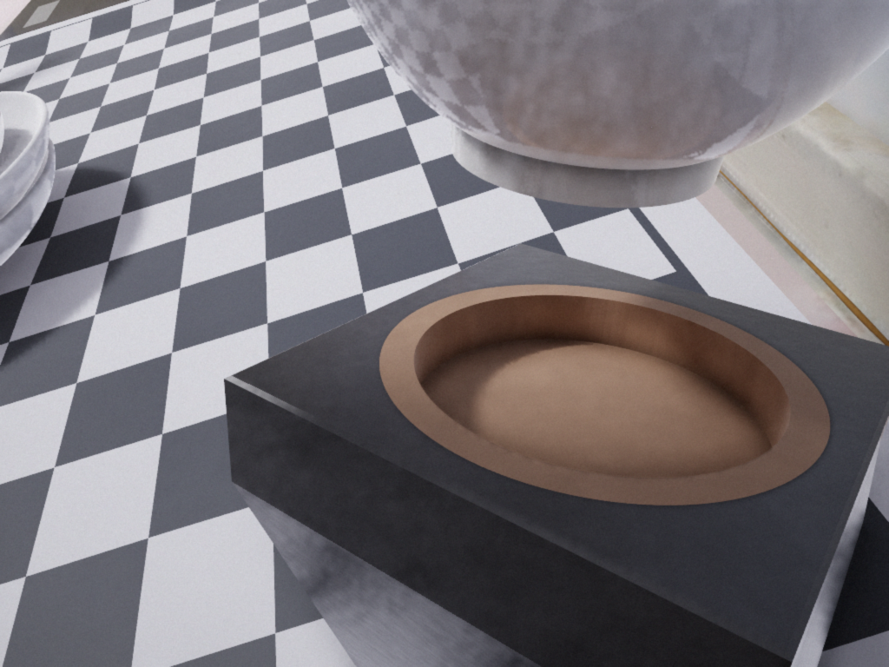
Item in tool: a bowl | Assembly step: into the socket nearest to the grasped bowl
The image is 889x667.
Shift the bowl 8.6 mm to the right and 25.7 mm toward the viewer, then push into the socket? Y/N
No. Swing the bowl's rear end 7° away from the viewer, pivoting on its leading end. Then make that move, and push it straight in.
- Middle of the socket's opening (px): (596, 367)
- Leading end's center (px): (581, 157)
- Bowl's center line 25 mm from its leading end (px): (602, 23)
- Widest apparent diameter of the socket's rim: 380 px
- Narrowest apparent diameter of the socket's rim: 172 px
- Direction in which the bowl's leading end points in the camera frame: [-0.06, 0.84, 0.54]
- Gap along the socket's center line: 32.4 mm
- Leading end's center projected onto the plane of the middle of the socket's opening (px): (560, 307)
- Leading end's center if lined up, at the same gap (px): (624, 195)
